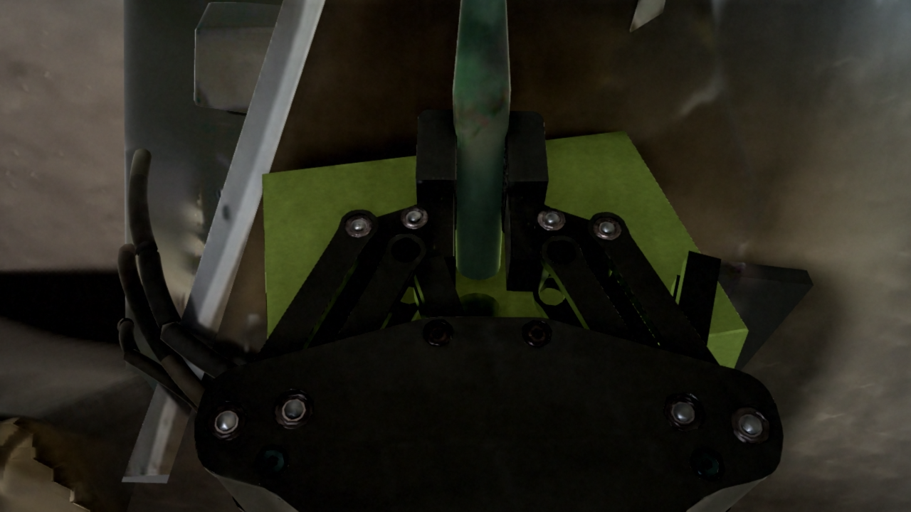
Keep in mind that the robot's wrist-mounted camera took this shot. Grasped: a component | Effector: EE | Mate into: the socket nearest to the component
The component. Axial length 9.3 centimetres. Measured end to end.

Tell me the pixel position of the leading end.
(478, 269)
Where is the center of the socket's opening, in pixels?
(476, 310)
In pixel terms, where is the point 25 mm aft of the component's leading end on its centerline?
(480, 177)
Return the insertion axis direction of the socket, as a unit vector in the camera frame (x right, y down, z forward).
[0.00, 0.72, 0.69]
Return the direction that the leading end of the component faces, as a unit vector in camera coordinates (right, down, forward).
[0.00, 0.78, 0.62]
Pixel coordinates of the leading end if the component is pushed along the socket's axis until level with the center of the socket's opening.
(477, 308)
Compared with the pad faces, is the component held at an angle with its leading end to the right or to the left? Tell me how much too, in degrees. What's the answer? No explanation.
0.5° right
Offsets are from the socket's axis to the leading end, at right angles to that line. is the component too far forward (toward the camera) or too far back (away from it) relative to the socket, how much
too far back, 1 mm
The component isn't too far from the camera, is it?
Yes, it is.
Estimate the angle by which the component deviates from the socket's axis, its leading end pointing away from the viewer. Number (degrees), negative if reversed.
-5.1
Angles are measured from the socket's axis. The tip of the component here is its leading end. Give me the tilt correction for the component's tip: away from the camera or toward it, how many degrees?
Away from the camera, 5.1°
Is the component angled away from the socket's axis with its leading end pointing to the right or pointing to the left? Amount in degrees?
0.2° right
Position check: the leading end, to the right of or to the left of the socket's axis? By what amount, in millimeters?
0 mm
